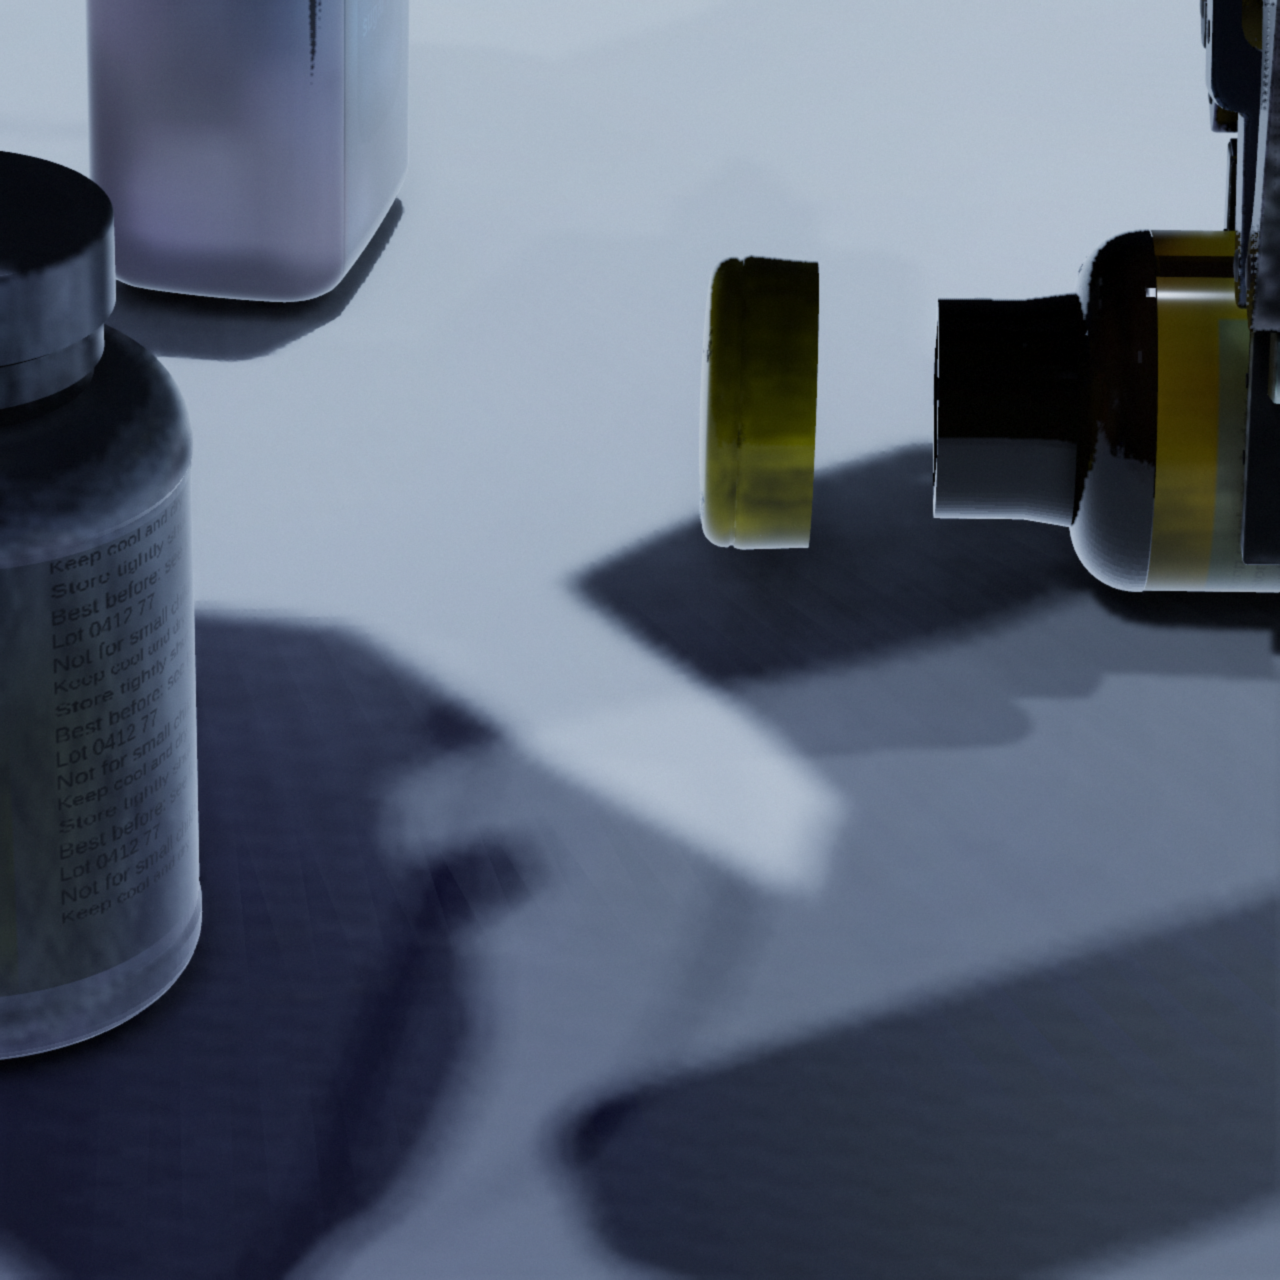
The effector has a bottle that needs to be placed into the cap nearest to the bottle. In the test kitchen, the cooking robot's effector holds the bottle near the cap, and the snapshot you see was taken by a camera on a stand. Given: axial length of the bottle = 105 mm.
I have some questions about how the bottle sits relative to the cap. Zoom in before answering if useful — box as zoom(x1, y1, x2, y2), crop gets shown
zoom(580, 70, 1280, 770)
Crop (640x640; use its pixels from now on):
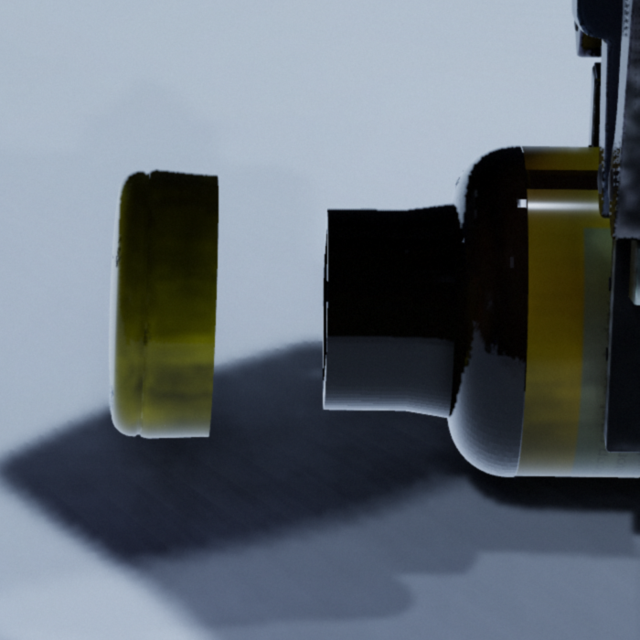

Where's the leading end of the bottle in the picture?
(325, 308)

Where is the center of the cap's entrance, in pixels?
(212, 305)

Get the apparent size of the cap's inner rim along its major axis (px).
243 px

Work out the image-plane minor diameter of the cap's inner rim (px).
6 px

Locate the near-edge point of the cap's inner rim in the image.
(216, 305)

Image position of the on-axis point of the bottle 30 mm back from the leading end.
(524, 311)

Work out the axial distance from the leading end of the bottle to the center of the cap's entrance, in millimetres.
17.1 mm

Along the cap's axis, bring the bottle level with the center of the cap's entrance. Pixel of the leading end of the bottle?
(212, 305)

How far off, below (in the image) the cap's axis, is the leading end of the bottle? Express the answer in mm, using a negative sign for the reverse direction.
-0.1

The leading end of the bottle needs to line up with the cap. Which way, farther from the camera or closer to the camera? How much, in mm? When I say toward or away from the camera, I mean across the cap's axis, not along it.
Unclear from this view: probably between 10.0 mm closer and 14.0 mm farther. I'd look again from closer, or from another side.

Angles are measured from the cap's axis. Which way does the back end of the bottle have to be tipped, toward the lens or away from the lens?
Away from the lens

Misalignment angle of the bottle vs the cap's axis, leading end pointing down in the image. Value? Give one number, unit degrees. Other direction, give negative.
1
